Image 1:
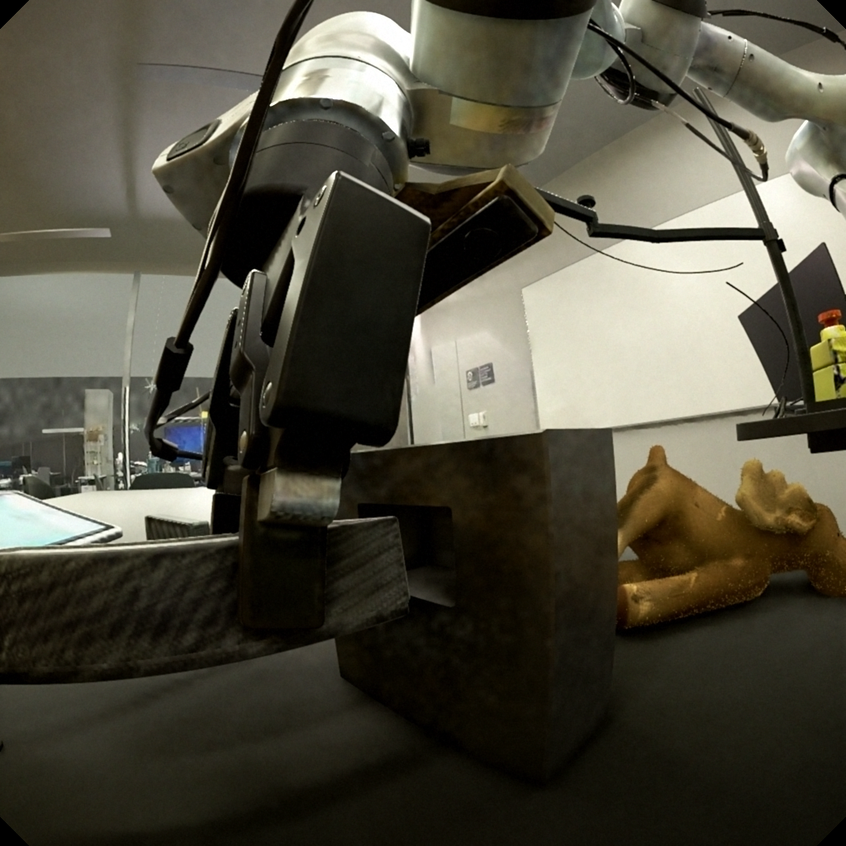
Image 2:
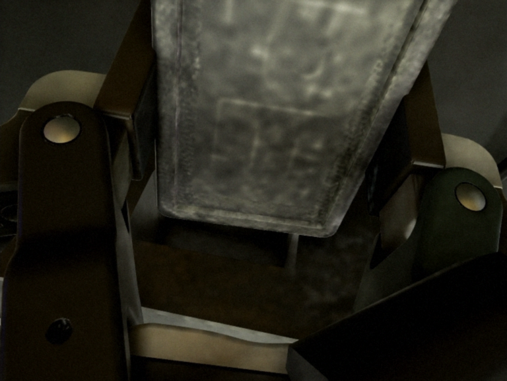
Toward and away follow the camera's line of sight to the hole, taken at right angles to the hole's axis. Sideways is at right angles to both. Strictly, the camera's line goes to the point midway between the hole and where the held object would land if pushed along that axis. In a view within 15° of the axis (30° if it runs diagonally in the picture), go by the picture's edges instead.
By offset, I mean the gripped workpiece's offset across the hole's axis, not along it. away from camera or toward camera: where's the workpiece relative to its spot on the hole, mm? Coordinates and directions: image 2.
away from camera, 2 mm

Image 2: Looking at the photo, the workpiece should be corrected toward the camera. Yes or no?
Yes

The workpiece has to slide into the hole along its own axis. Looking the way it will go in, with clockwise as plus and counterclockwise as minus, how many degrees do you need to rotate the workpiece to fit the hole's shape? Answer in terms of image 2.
+6°

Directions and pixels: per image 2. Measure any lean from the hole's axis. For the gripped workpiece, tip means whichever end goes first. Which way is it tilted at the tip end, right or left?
left

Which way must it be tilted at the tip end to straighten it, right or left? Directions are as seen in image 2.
right

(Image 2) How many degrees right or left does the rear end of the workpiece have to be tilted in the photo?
3° left.

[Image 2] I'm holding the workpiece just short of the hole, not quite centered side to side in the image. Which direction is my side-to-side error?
Rightward.

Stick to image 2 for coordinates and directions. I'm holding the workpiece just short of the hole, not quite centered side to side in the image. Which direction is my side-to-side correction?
Leftward.

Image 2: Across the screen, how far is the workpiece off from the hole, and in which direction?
9 mm to the right
